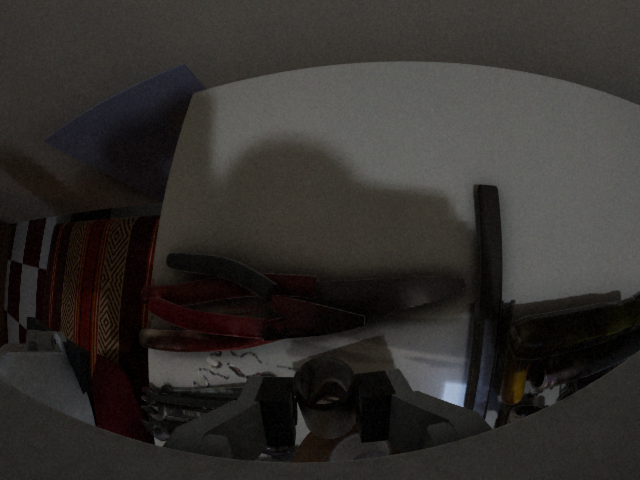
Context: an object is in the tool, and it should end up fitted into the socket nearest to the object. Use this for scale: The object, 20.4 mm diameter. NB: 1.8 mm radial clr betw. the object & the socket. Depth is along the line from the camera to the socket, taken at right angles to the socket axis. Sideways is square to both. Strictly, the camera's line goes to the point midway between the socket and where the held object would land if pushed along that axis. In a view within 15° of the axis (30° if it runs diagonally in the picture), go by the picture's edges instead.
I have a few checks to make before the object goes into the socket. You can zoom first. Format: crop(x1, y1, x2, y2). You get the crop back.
crop(240, 280, 440, 480)
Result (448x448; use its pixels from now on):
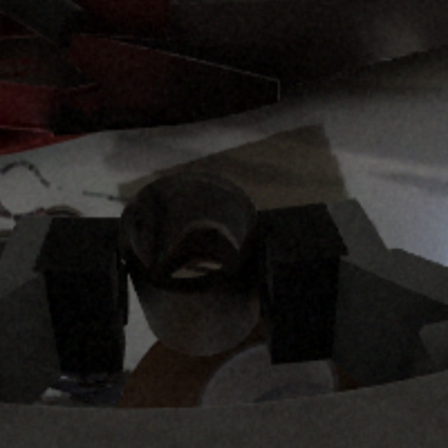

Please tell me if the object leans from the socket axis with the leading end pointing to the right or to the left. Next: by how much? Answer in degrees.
9° left

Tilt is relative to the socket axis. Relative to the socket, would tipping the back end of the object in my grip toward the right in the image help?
No

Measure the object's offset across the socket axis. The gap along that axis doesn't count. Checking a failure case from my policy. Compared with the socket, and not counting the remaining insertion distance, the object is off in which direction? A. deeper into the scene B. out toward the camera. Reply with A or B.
A

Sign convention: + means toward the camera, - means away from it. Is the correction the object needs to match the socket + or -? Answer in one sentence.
The correction is +.

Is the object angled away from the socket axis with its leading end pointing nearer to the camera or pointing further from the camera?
Further

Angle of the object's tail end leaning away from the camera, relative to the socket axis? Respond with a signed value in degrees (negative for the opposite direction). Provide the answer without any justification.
-20
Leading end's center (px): (202, 304)
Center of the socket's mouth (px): (265, 396)
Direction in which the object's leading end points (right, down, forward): [0.11, 0.88, 0.47]
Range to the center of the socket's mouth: 11.7 cm
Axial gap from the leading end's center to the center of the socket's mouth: 15 mm
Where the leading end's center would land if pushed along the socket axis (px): (232, 349)
